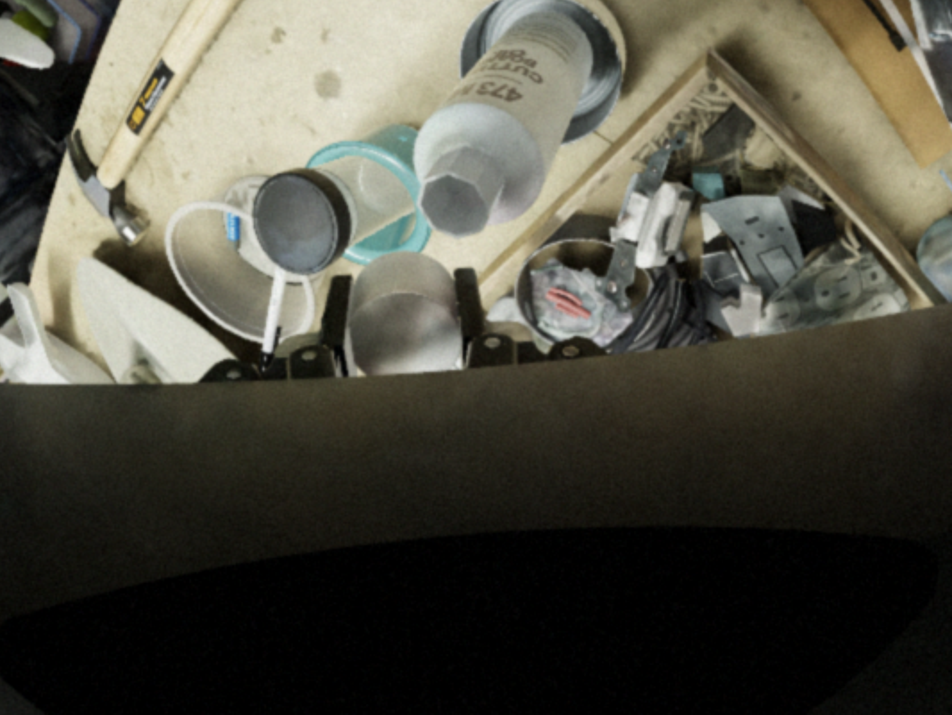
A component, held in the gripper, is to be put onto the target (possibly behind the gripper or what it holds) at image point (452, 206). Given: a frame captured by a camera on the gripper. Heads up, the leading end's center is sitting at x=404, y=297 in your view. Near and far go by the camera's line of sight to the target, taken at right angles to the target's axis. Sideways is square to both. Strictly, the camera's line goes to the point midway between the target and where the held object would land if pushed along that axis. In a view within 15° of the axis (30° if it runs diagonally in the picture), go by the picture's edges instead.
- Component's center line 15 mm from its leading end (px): x=404, y=323
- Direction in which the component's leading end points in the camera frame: [-0.09, -0.39, 0.91]
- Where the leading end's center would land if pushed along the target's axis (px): x=444, y=230
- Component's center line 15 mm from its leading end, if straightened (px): x=386, y=328
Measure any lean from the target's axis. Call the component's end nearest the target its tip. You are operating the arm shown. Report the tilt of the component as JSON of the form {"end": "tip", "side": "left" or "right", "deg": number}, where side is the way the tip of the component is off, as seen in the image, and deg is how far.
{"end": "tip", "side": "left", "deg": 14}
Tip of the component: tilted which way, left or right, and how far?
14° to the left
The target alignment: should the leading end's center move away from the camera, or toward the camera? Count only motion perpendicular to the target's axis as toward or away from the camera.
Toward
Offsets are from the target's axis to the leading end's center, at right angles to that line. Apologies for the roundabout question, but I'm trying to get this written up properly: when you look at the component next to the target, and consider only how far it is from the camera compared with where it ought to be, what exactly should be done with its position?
Move it closer to the camera
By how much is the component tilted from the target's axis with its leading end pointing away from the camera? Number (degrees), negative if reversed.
18
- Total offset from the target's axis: 11.1 mm
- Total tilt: 23°
